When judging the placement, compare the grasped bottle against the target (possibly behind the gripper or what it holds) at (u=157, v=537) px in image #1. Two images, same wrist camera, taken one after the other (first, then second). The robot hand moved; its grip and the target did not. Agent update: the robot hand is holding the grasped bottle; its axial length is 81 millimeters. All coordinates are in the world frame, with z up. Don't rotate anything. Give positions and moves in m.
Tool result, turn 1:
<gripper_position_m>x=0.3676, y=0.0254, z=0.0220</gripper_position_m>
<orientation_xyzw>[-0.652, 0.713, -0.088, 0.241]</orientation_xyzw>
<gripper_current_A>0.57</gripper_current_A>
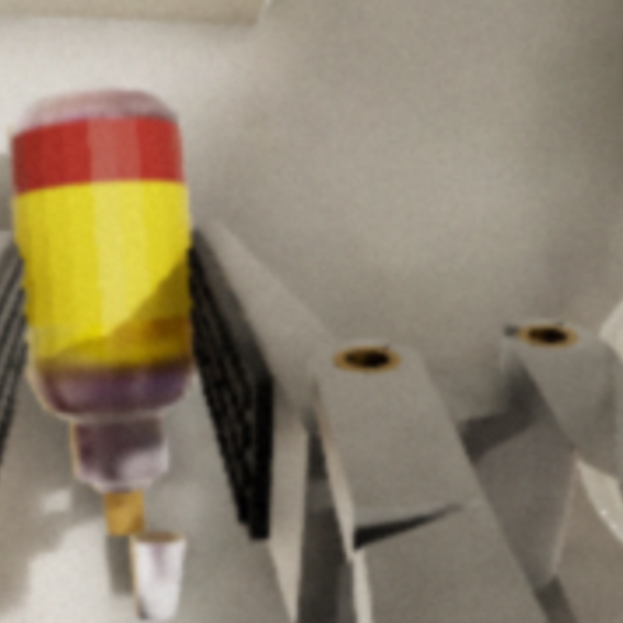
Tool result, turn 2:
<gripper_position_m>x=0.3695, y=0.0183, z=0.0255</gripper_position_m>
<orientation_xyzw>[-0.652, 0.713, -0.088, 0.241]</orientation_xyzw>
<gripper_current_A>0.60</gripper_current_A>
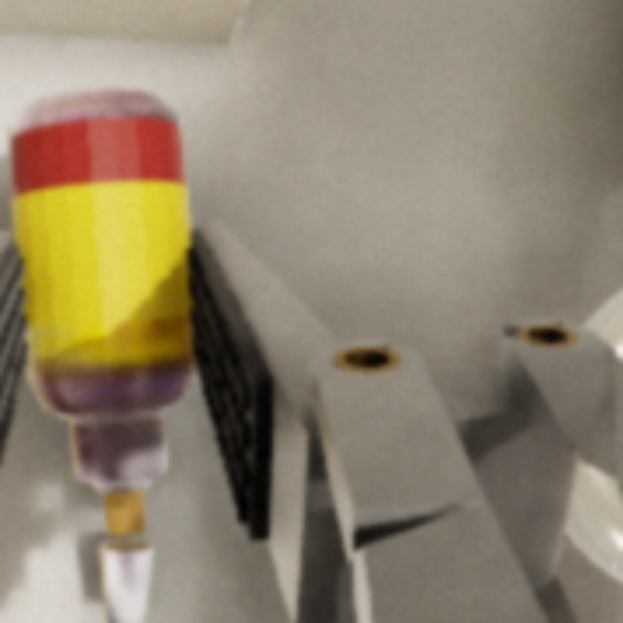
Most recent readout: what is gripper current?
0.60 A

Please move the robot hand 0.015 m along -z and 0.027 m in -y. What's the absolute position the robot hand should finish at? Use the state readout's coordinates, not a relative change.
x=0.3695, y=-0.0087, z=0.0105

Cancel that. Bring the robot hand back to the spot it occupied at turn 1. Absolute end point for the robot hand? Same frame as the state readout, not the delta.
x=0.3676, y=0.0254, z=0.0220
